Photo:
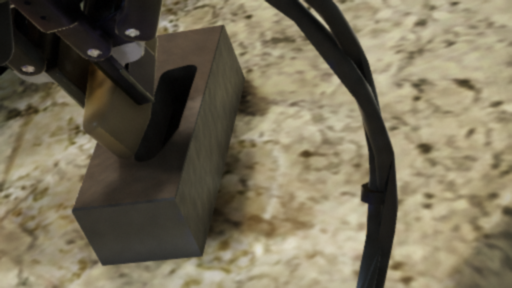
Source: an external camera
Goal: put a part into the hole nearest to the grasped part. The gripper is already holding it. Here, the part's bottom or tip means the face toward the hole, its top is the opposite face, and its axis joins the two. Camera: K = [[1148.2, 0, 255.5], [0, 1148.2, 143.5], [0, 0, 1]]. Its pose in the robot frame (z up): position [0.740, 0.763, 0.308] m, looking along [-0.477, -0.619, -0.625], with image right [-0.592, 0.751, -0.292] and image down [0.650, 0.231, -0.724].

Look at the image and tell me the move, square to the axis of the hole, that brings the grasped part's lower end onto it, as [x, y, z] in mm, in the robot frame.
[-5.9, 4.0, 0.0]
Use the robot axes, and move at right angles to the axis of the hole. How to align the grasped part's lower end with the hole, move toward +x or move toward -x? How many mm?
-x, 5.9 mm
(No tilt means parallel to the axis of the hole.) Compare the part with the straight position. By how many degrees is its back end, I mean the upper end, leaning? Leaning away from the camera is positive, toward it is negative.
-15°
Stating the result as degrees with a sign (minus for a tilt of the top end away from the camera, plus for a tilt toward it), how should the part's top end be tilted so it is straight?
-15°
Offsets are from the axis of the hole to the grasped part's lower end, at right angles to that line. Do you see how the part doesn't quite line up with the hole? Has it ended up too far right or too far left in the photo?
It's ended up too far left.
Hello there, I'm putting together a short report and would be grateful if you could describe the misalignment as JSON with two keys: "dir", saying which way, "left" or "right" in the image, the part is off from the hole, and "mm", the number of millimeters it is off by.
{"dir": "left", "mm": 7.1}
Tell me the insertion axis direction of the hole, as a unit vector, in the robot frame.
[0.00, 0.00, -1.00]
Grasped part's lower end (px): [140, 97]
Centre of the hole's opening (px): [166, 111]
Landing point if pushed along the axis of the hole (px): [150, 118]
